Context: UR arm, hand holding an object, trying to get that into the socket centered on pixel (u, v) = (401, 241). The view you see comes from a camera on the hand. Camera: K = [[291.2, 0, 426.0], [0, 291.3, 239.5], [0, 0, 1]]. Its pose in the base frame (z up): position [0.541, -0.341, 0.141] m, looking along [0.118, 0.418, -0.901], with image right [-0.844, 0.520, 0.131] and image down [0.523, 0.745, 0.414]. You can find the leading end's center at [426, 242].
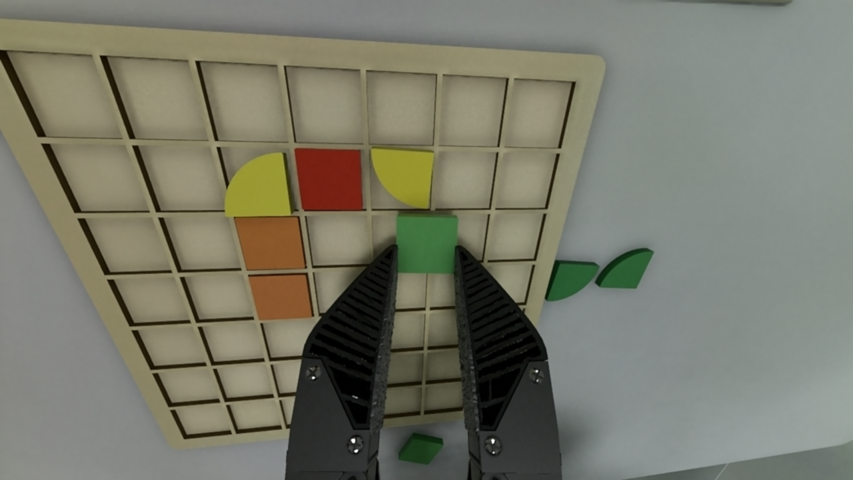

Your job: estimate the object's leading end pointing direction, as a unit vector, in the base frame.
[-0.07, 0.14, -0.99]
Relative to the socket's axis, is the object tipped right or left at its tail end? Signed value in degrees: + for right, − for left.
-7
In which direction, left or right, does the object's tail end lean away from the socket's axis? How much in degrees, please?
left, 7°
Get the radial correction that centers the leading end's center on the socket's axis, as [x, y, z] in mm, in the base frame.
[11.9, -1.6, 0.0]
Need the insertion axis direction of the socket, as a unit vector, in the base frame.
[0.00, 0.00, -1.00]
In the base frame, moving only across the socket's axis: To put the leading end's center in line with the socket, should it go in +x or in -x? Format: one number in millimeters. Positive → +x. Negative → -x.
11.9
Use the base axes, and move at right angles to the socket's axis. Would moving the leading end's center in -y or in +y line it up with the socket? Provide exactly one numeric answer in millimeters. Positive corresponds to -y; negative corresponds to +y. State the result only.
1.6
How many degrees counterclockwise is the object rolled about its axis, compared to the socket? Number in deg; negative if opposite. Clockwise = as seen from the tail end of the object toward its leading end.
1
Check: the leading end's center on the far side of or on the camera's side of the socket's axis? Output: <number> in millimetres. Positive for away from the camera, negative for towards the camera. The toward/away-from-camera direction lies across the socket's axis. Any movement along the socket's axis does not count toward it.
-2.9
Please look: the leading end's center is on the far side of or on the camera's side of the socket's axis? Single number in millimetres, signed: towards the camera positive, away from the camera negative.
2.9
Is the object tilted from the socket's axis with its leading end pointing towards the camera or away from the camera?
away
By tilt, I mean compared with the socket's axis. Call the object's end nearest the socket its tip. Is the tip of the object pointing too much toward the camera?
No
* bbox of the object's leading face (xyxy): [397, 213, 457, 269]
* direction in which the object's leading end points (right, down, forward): [0.00, -0.34, 0.94]
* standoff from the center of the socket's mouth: 13.3 mm
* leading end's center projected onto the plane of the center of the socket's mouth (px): [423, 231]
